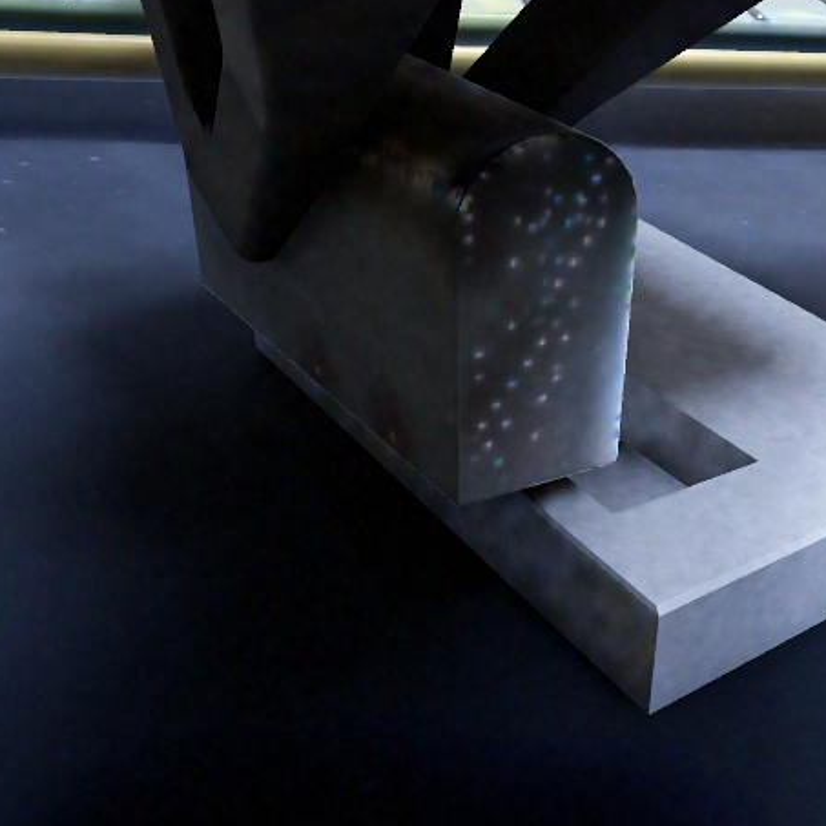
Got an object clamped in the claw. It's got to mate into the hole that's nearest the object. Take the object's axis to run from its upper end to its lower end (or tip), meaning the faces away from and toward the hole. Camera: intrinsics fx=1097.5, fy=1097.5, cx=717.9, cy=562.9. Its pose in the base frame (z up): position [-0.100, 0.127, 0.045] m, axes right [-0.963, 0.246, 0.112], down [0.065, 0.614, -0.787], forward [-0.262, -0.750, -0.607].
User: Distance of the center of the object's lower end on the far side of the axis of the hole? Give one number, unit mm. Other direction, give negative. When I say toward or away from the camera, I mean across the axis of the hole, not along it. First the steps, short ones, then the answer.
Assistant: Lower end at [391, 367], hole at [529, 368]
Gap along the axis ≈ 2.6 mm
Pushed straight in, it lands at [393, 385]
Its miss has a component of 18.1 px closer to the camera
Scale that way ≈ 3.86 px/mm
Offset = 18.1 / 3.86 = 4.7 mm
So: -4.7

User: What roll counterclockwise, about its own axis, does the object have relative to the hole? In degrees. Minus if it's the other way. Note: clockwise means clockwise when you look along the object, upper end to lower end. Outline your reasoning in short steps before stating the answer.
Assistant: Across its lower end, its midline runs from [313, 383] to [463, 351]
Matched to the hole, that would run from [313, 383] to [463, 351]
So it's rolled about 0°
So: 0

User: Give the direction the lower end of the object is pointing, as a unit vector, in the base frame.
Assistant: [0.03, 0.04, -1.00]

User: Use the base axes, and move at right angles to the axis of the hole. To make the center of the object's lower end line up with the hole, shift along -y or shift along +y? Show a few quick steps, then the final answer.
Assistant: Move right ≈ 16.8 mm, along [-1.00, 0.05, 0.00]
Move farther from the camera ≈ 4.7 mm, along [-0.05, -1.00, 0.00]
y: 16.8 × 0.05 + 4.7 × -1.0 = -3.9 mm
So: -y

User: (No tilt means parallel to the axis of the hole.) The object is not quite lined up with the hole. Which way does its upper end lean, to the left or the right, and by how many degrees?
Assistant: To the right, 2°

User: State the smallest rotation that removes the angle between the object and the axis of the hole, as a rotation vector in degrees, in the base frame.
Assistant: [-2, 2, 0]

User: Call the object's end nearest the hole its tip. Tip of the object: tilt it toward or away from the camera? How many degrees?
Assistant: Away, 3°

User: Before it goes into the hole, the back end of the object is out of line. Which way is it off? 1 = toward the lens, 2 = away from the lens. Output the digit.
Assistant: 2

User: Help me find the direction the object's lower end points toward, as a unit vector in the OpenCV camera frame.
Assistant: [-0.13, 0.81, 0.57]
